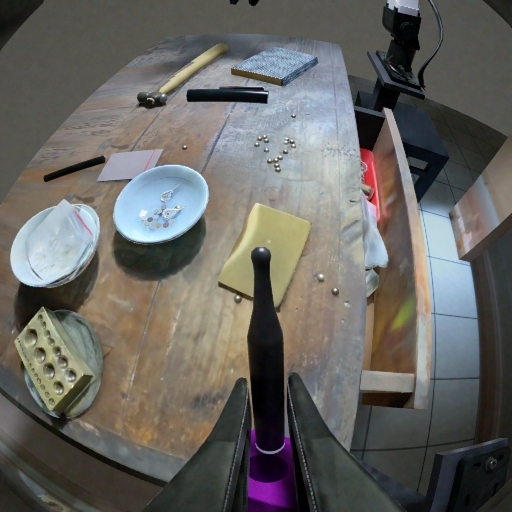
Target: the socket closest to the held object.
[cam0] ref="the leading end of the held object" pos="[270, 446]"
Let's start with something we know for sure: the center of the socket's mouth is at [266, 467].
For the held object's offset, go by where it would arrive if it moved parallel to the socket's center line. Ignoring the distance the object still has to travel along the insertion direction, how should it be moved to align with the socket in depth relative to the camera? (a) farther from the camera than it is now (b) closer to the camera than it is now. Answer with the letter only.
b
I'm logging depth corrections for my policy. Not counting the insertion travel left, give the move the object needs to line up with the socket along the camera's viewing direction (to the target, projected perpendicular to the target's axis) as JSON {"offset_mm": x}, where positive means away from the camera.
{"offset_mm": -10.2}
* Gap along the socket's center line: 4.7 mm
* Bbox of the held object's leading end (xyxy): [256, 436, 283, 455]
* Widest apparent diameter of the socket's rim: 45 px
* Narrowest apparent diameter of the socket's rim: 29 px
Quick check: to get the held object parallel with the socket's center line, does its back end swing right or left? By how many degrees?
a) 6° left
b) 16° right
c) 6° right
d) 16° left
c
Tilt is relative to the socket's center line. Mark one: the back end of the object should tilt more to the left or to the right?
right
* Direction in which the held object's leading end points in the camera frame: [0.06, 0.99, 0.14]
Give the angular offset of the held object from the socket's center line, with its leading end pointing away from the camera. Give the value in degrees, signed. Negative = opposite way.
8
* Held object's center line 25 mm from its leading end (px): [268, 407]
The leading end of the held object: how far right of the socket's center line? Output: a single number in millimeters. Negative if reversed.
0.7
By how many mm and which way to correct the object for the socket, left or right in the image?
0.7 mm left
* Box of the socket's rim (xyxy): [244, 453, 288, 482]
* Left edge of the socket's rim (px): [244, 465]
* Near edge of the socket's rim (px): [264, 482]
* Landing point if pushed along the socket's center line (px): [269, 453]
